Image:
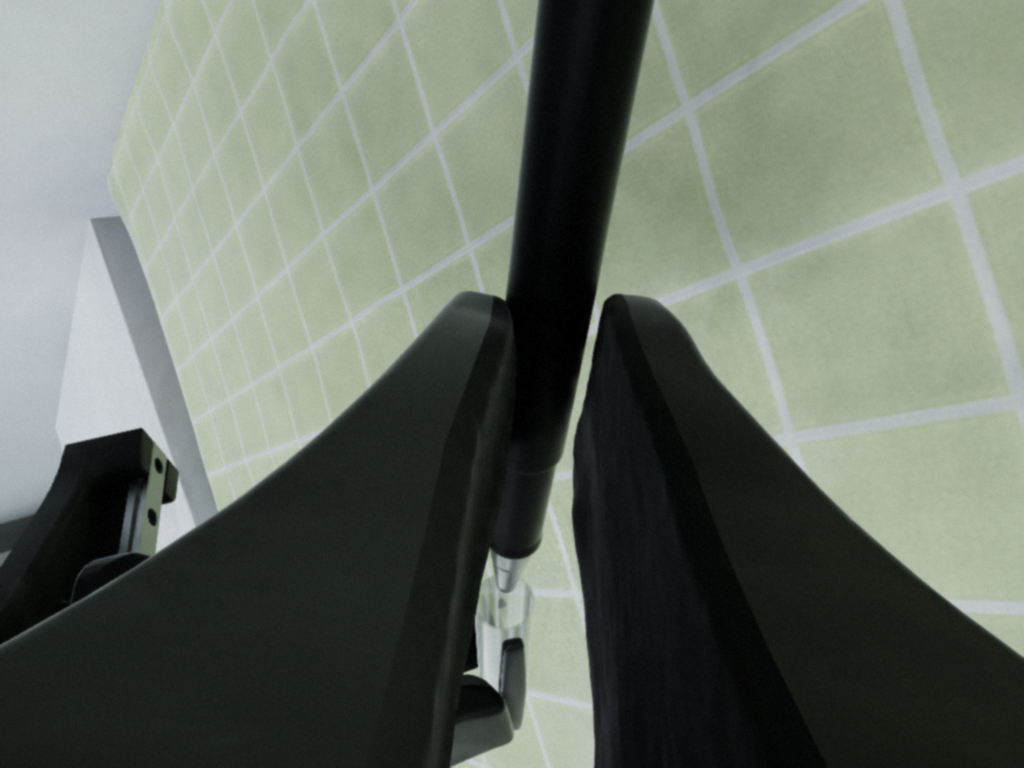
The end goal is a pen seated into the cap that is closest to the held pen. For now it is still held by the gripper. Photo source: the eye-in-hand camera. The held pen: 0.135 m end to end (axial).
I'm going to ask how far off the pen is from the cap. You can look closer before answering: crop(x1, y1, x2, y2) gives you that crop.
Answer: crop(410, 420, 620, 630)
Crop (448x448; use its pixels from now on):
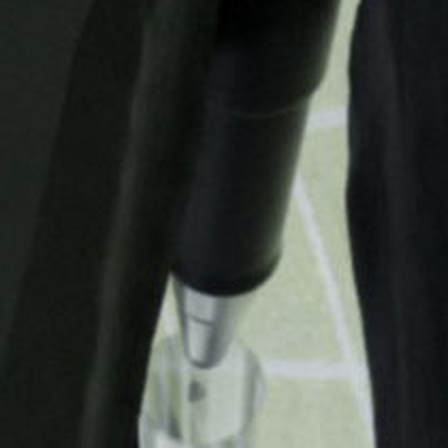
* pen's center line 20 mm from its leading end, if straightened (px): x=205, y=213
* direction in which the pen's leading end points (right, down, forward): [-0.08, 0.67, 0.73]
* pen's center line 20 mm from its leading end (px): x=226, y=207
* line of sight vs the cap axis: 25 degrees
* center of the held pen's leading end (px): x=204, y=351
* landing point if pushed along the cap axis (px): x=204, y=360
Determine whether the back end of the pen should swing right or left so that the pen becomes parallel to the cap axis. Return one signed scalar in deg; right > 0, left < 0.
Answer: -4
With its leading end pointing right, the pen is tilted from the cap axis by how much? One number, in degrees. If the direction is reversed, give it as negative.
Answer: -4
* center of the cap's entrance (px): x=200, y=385
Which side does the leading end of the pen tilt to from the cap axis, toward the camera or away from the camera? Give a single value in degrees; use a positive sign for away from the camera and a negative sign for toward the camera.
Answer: -1
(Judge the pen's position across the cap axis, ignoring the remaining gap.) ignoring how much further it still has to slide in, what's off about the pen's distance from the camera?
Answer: it's too far
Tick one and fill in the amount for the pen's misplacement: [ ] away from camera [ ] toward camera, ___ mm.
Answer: Away from camera, 2.1 mm
